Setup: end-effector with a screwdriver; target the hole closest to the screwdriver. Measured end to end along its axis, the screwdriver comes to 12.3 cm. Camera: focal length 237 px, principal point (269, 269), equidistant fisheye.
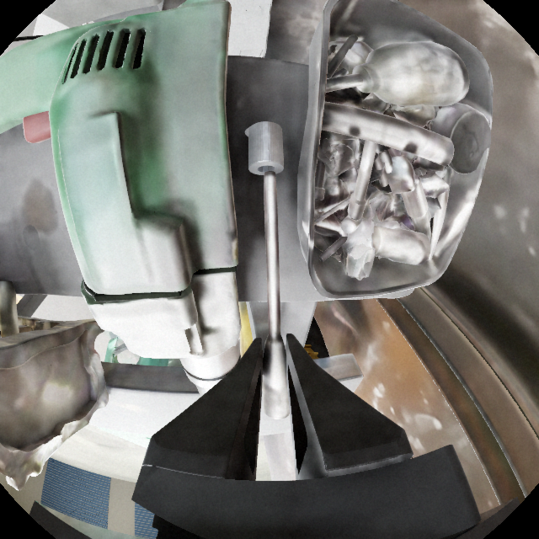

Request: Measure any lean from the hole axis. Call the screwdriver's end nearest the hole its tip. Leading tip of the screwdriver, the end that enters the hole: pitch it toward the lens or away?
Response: Away
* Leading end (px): (269, 171)
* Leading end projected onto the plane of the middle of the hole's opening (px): (269, 170)
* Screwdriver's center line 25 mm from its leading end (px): (271, 227)
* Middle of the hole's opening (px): (266, 168)
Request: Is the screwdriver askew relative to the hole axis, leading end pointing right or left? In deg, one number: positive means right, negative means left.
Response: 0
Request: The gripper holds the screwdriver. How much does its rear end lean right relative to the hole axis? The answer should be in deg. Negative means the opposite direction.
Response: 0
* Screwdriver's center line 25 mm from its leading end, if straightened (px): (271, 227)
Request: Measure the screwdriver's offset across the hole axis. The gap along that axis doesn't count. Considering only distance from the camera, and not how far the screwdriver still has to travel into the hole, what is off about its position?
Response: It is too far from the camera
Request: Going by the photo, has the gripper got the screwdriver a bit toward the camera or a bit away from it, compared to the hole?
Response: A bit away from the camera, 2 mm.
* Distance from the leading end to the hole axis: 0.002 m
